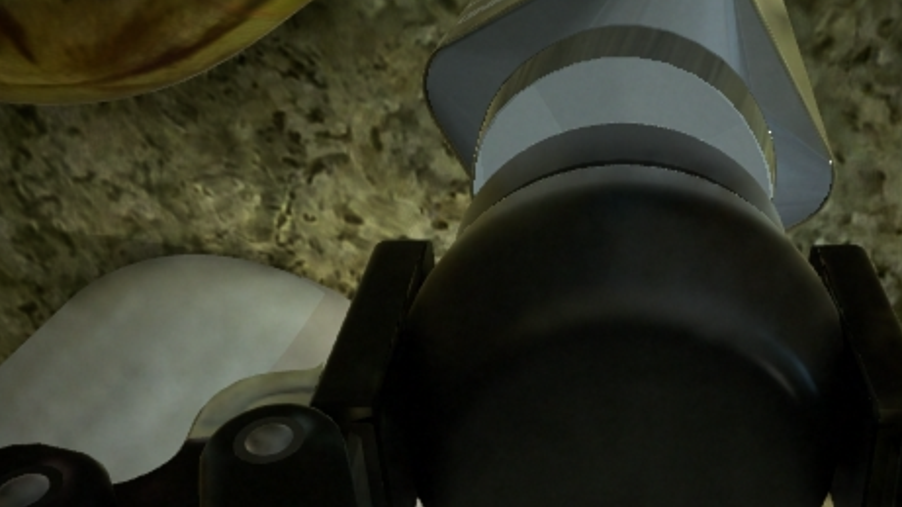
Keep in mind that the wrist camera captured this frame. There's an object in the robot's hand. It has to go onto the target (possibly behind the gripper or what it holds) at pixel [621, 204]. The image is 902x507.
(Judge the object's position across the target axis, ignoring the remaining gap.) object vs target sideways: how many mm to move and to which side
1.4 mm, left
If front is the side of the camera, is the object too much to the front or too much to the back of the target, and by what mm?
Too much to the back, 10.2 mm.
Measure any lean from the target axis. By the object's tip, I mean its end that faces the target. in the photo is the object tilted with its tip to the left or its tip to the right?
left
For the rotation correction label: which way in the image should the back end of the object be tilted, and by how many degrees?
Left, 4°
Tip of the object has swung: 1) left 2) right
1
